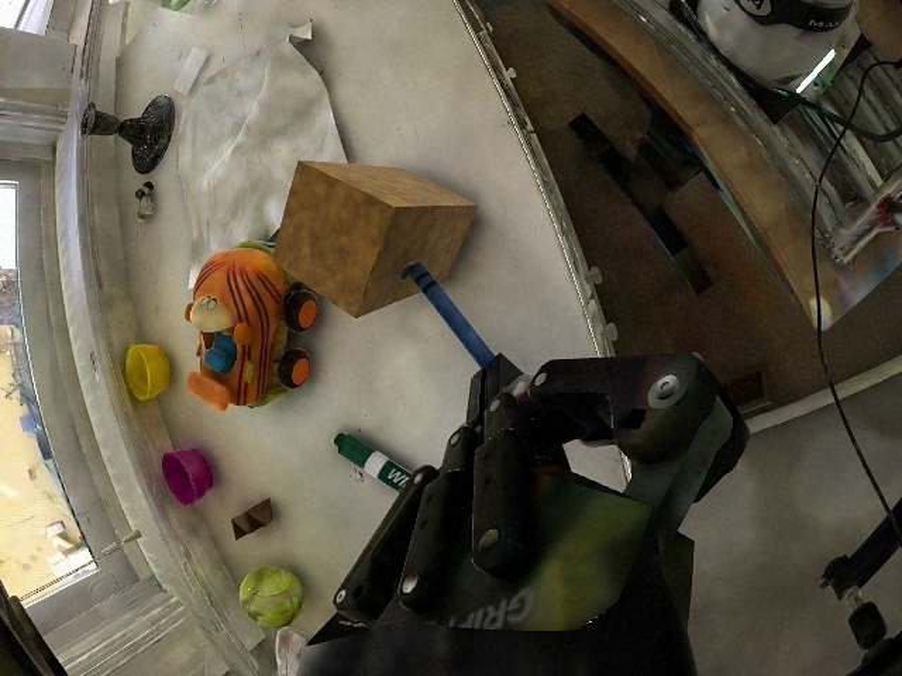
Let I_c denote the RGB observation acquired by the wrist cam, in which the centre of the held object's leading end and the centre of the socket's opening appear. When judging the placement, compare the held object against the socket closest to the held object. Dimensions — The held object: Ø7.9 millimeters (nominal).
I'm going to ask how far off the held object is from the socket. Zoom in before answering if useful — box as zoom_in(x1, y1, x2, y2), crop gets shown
zoom_in(370, 200, 520, 350)
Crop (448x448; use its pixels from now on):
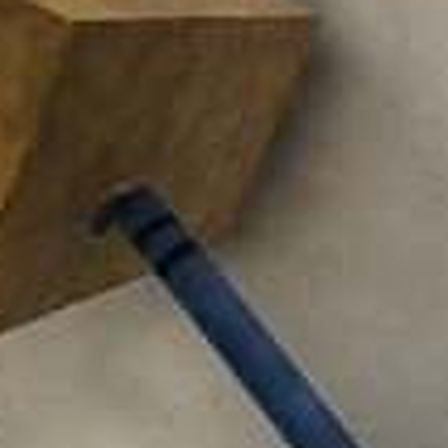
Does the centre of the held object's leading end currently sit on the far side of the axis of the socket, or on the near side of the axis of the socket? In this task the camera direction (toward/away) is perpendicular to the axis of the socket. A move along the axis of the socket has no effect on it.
near side
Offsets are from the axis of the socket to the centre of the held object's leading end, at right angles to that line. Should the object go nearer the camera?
No
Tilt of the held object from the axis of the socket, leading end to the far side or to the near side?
far side
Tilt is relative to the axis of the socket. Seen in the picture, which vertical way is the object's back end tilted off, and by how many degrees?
Down, 20°
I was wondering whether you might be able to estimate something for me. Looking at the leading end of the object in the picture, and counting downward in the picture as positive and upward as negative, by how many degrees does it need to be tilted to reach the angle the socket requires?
+20°
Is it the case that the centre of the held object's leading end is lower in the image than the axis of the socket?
no
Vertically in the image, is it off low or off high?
High
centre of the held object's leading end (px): x=130, y=200
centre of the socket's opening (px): x=106, y=215
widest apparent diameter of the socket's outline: 55 px
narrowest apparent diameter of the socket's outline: 22 px
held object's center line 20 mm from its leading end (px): x=206, y=297
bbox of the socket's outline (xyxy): [89, 190, 123, 239]
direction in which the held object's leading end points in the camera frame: [-0.59, -0.77, 0.25]
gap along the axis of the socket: 4.8 mm
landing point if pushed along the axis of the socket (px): x=106, y=186
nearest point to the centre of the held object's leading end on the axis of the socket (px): x=130, y=229
